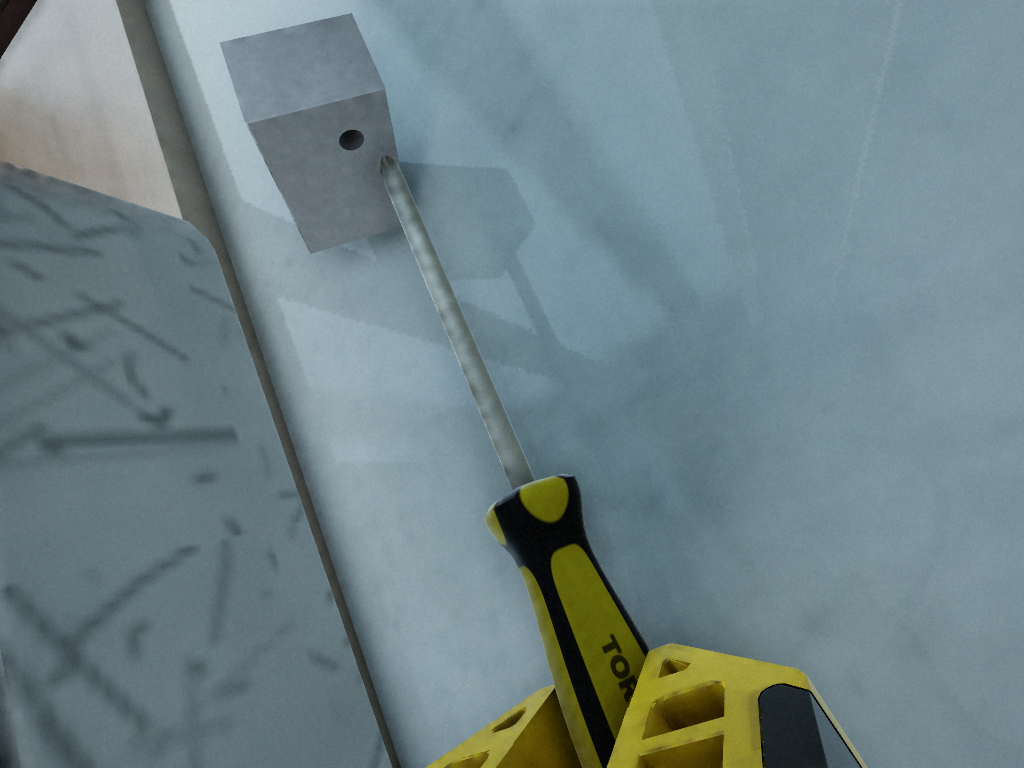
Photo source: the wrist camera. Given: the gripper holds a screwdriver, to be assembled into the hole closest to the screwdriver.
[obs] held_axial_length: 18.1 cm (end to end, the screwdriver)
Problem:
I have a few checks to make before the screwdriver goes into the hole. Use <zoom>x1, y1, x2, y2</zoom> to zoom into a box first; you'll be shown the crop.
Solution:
<zoom>310, 100, 490, 280</zoom>
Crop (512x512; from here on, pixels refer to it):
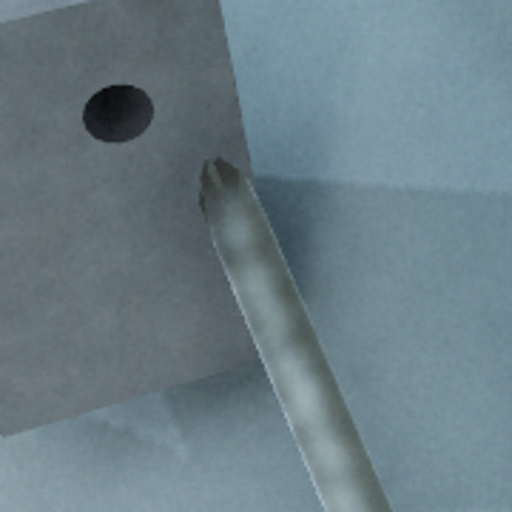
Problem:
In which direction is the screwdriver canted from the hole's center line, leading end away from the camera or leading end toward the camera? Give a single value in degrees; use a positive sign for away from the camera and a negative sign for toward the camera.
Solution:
-1
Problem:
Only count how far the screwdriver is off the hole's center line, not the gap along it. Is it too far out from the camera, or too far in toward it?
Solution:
Too far out from the camera, 3.4 mm.
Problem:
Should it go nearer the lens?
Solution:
Yes
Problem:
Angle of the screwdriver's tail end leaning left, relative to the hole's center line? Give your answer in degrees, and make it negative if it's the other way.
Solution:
0
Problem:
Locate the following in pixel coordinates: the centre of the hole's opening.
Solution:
(118, 114)
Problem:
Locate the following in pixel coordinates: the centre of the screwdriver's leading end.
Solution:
(211, 163)
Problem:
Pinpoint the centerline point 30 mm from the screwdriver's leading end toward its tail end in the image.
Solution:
(323, 428)
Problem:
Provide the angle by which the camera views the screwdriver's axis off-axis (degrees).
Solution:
47°
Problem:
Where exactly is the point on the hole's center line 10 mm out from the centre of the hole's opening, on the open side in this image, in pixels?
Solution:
(151, 198)
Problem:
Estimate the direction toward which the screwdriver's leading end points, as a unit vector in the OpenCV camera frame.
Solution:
[-0.39, -0.87, 0.31]
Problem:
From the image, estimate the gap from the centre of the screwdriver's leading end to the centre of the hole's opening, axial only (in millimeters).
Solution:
5.4 mm
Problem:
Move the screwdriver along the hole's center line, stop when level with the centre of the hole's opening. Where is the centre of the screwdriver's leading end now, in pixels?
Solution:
(193, 119)
